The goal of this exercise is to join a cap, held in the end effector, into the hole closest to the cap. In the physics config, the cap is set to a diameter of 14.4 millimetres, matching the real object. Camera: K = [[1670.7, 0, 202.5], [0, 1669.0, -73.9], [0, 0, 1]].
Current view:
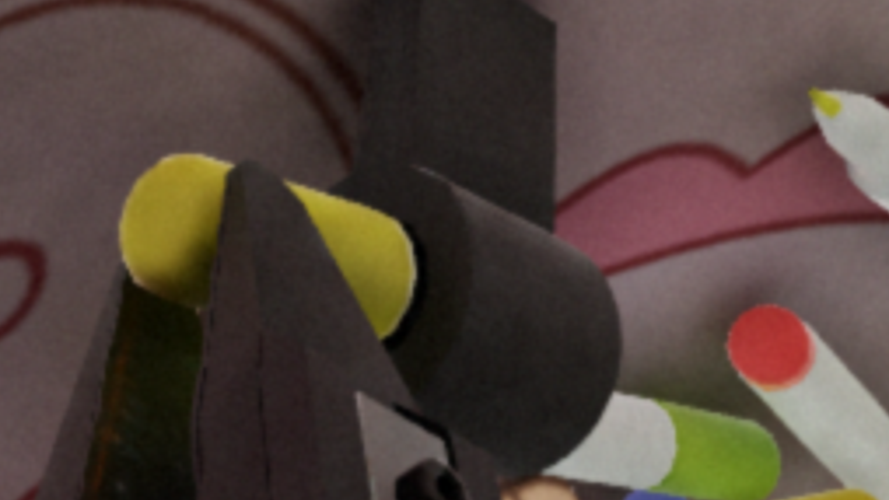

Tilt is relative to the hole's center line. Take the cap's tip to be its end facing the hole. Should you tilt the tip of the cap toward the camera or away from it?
toward
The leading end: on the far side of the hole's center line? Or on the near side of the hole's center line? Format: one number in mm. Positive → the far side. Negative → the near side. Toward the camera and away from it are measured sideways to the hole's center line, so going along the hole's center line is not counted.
-4.4
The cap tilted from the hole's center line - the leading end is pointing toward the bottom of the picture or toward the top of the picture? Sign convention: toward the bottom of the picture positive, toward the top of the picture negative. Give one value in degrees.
-5
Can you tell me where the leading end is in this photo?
(361, 278)
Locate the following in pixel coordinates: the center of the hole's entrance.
(366, 287)
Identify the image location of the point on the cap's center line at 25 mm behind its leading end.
(189, 228)
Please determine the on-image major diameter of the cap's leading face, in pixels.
138 px
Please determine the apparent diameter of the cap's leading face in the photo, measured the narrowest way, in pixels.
103 px
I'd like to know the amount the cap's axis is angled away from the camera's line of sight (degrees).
42°
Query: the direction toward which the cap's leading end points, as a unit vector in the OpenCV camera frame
[0.71, 0.32, 0.63]
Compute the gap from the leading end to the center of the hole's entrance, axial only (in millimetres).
5.9 mm
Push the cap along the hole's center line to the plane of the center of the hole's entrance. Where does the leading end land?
(397, 294)
